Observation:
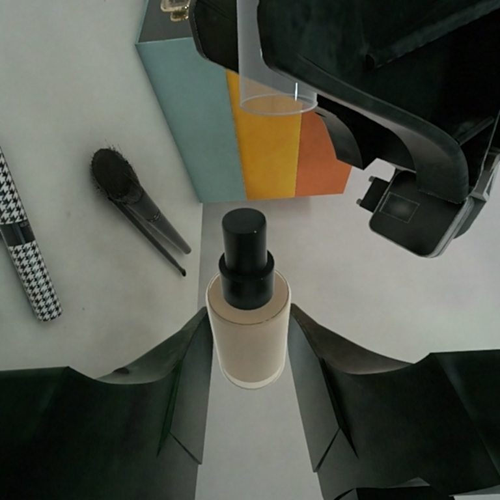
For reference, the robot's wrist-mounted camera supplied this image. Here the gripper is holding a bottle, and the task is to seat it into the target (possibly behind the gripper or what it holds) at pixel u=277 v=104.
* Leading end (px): (243, 218)
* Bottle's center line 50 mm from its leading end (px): (249, 307)
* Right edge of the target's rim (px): (315, 102)
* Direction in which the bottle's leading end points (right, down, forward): [-0.03, -0.74, -0.67]
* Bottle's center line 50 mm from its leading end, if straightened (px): (249, 309)
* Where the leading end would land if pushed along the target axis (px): (237, 113)

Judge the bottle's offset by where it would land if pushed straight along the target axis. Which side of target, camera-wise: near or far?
Near.

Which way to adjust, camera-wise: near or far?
Far.

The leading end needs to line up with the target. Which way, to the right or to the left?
Right

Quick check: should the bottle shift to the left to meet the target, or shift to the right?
It should shift to the right.

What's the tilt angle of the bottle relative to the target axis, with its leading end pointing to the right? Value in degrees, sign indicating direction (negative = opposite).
0.2

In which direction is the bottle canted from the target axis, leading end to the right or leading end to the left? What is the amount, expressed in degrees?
Right, 0.2°

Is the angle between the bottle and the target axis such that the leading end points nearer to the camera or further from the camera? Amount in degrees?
Nearer, 1.6°

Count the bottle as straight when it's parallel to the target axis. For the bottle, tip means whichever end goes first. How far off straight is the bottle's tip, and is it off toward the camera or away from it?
1.6°, toward the camera
